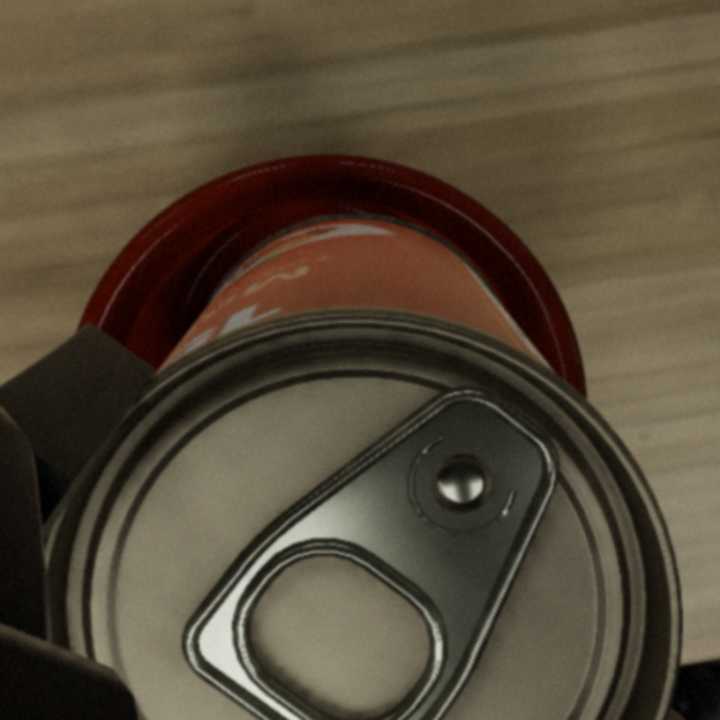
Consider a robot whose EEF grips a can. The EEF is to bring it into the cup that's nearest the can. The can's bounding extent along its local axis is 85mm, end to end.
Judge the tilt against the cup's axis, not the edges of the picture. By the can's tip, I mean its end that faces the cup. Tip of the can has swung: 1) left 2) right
2
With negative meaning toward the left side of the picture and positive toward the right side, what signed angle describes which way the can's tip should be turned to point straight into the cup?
-2°
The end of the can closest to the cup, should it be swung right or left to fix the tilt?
It should be swung left.
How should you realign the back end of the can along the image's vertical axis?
Tilt it up
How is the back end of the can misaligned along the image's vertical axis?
Tilted down
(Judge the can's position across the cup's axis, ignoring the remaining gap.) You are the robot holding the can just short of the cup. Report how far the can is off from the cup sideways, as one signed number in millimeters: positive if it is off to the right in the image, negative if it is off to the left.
+4.3 mm
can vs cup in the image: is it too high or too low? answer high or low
high
